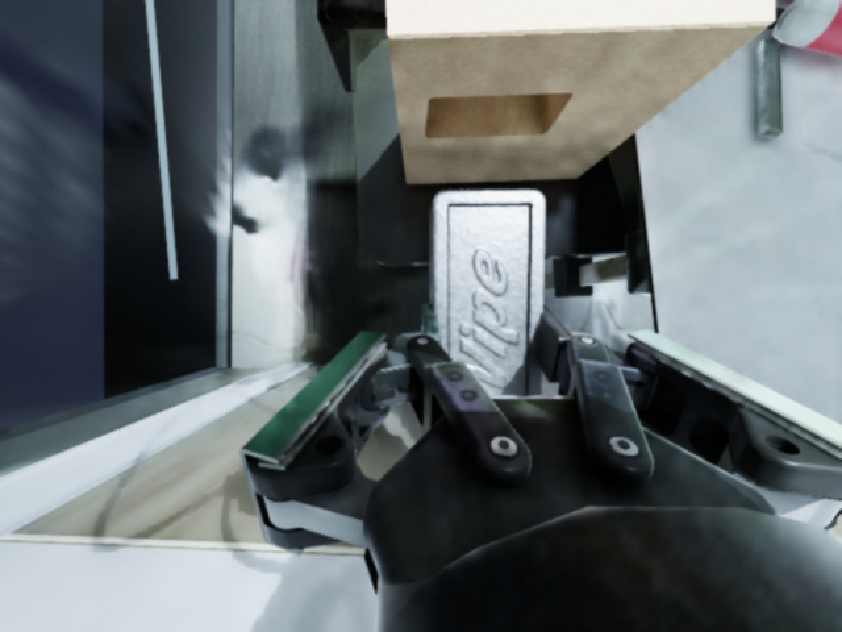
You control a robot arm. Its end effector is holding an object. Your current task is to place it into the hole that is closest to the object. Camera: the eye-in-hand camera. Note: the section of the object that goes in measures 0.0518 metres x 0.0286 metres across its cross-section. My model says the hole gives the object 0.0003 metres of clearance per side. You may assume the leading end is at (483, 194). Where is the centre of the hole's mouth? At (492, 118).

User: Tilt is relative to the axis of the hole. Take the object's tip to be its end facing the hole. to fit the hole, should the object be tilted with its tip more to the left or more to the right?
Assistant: left

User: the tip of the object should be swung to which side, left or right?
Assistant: left

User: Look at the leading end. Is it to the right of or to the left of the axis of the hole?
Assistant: Left

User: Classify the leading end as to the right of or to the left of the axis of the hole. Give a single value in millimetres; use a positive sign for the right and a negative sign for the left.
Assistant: -4.6

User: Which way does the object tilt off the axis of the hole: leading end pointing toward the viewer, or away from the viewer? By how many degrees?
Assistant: 1 deg toward

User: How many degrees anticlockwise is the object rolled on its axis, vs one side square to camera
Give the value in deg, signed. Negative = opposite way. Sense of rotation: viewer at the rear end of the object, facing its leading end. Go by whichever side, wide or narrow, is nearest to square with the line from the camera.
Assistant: -10

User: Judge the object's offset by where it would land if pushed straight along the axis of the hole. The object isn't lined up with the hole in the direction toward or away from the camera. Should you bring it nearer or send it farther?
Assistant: Nearer

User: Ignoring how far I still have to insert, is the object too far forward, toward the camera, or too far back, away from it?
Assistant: It's too far back.

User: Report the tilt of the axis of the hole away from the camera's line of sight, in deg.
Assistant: 63

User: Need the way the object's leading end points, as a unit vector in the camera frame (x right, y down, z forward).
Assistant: [-0.01, -1.00, -0.07]

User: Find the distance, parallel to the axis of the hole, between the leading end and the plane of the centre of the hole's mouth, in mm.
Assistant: 20.7 mm

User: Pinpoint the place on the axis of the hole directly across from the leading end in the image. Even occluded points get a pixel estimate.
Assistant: (493, 172)
